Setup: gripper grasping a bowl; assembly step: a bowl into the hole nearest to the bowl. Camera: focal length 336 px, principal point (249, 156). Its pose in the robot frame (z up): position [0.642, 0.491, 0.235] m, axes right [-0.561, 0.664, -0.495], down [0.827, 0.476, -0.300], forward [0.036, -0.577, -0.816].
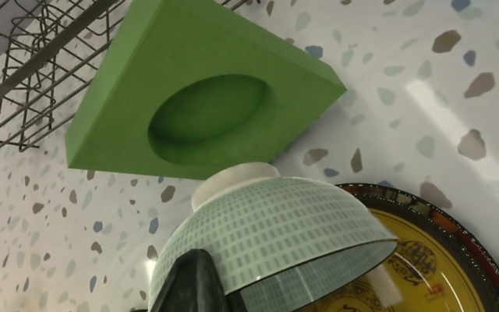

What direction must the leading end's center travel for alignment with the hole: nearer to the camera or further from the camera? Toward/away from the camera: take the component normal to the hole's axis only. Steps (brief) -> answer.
Leading end at (235, 189), hole at (216, 126)
Gap along the axis ≈ 46.2 mm
Pushed straight in, it lands at (210, 123)
Its miss has a component of 5.1 px nearer to the camera
Scale that way ≈ 1.02 px/mm
Offset = 5.1 / 1.02 = 5.0 mm
Answer: Further
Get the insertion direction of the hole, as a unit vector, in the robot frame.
[-0.44, -0.90, 0.00]
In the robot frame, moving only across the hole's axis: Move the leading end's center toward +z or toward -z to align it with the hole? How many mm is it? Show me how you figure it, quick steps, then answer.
Move to the right ≈ 2.7 mm, along [-0.82, 0.41, -0.40]
Move further from the camera ≈ 5.0 mm, along [0.36, -0.18, -0.91]
z: 2.7 × -0.4 + 5.0 × -0.91 = -5.6 mm
Answer: -z, 5.6 mm
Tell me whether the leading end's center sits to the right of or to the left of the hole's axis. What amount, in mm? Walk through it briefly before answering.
Leading end at (235, 189), hole at (216, 126)
Gap along the axis ≈ 46.2 mm
Pushed straight in, it lands at (210, 123)
Its miss has a component of 4.6 px to the left
Scale that way ≈ 1.67 px/mm
Offset = 4.6 / 1.67 = 2.8 mm
Answer: Left, 2.8 mm
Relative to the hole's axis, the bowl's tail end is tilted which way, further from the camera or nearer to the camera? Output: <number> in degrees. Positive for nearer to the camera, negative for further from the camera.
1
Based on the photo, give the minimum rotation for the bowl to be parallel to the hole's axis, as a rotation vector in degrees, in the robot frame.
[-1, 0, -1]
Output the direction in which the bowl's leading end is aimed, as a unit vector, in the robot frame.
[-0.43, -0.90, -0.01]
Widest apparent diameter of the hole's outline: 136 px
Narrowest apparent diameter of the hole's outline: 83 px
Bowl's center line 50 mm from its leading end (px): (272, 282)
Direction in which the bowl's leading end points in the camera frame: [-0.35, -0.78, 0.51]
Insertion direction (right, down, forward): [-0.35, -0.79, 0.50]
